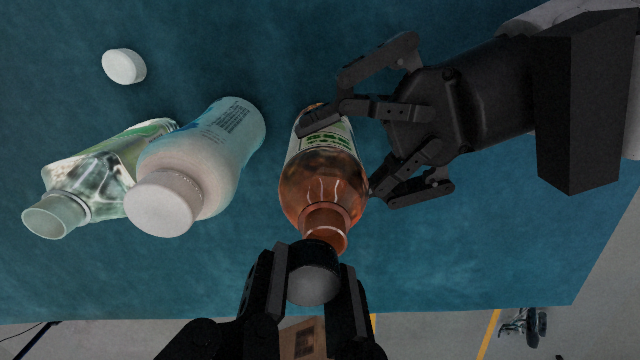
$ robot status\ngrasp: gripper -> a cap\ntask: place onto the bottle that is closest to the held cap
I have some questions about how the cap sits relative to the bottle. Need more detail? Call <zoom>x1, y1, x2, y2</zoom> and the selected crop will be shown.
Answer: <zoom>250, 180, 370, 300</zoom>
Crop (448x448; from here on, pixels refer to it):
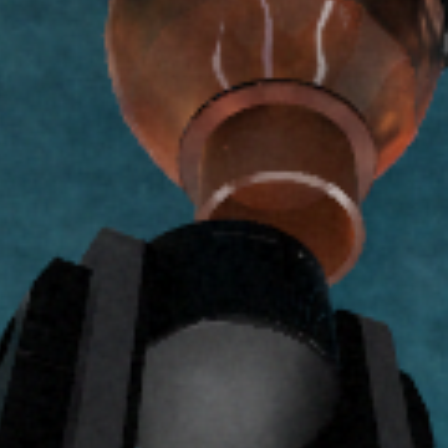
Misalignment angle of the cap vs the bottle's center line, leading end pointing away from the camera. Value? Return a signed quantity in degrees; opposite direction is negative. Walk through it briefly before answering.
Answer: Leading end at [222, 298]
10 mm back along its center line: [224, 356]
If it were straight, that would be at [219, 356]
The difference has a component of 0.5 px towards the camera
At about 5.23 px/mm, that's 0.5 / 5.23 = 0.1 mm
Its back end leans asin(0.1 / 10) = 1° that way, so its leading end points away from the camera
Answer: 1
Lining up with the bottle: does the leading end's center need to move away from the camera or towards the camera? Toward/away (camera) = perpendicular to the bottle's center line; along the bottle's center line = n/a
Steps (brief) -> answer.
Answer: Leading end at [222, 298], bottle at [279, 238]
Gap along the axis ≈ 8.5 mm
Pushed straight on, it lands at [224, 255]
Its miss has a component of 17.9 px away from the camera
Scale that way ≈ 5.05 px/mm
Offset = 17.9 / 5.05 = 3.5 mm
Answer: Towards
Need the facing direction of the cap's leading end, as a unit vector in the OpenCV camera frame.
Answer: [-0.06, -0.48, 0.87]
